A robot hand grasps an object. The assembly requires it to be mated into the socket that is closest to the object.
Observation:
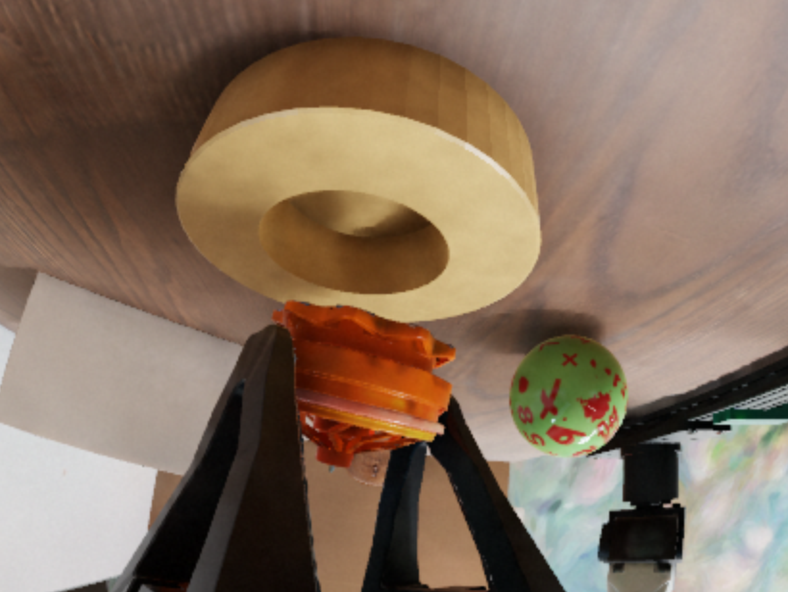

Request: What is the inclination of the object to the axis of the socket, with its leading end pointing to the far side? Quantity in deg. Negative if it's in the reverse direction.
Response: -9

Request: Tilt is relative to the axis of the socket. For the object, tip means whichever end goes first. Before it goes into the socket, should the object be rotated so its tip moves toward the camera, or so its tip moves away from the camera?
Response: It should be rotated so its tip moves away from the camera.

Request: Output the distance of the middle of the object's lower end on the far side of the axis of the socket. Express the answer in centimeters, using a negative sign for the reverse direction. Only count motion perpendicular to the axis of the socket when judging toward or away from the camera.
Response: 0.39

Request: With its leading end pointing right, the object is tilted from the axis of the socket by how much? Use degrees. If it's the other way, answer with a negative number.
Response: 5

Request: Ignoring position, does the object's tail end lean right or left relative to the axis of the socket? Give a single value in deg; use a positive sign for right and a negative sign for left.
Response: -5

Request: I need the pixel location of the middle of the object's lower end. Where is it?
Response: (364, 332)

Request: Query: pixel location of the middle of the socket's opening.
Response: (352, 251)

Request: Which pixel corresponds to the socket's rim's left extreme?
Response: (259, 238)

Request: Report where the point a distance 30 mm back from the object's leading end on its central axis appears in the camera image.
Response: (337, 443)

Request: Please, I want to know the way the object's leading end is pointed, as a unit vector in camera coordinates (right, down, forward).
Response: [0.22, -0.94, 0.25]

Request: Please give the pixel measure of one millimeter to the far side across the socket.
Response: 1.8

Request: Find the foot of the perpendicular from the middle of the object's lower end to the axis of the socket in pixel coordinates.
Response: (340, 323)

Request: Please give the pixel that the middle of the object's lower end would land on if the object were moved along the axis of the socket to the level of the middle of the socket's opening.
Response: (373, 262)
